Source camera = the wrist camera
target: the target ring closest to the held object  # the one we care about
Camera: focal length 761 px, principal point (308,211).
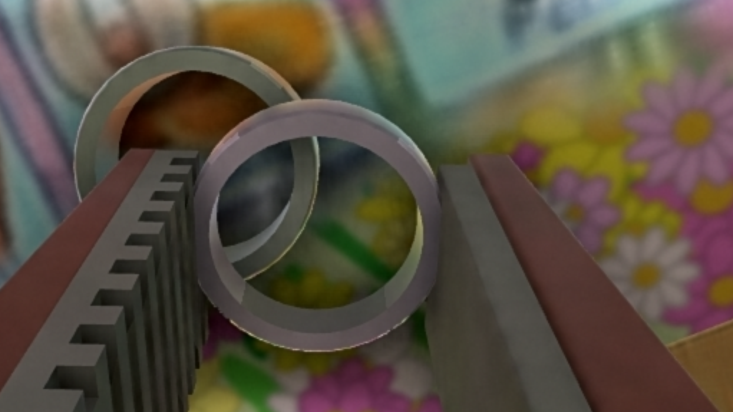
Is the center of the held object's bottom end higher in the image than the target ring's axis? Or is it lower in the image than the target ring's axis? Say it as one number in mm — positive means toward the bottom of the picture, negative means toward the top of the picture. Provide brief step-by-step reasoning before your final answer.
Leading end at (316,220), target ring at (194,172)
Gap along the axis ≈ 2.1 mm
Pushed straight on, it lands at (317,215)
Its miss has a component of 42.8 px toward the bottom of the picture
Scale that way ≈ 9.91 px/mm
Offset = 42.8 / 9.91 = 4.3 mm
Answer: +4.3

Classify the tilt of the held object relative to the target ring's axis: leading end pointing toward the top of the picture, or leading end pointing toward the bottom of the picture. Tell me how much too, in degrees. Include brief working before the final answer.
Leading end at (316,220)
10 mm back along its center line: (314,263)
If it were straight, that would be at (314,246)
The difference has a component of 18.2 px toward the bottom of the picture
At about 11.47 px/mm, that's 18.2 / 11.47 = 1.6 mm
Its back end leans asin(1.6 / 10) = 9° that way, so its leading end points toward the top of the picture
Answer: Up, 9°

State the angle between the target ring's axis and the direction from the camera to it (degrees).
14°

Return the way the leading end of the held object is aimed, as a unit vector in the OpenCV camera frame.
[0.03, -0.36, 0.93]
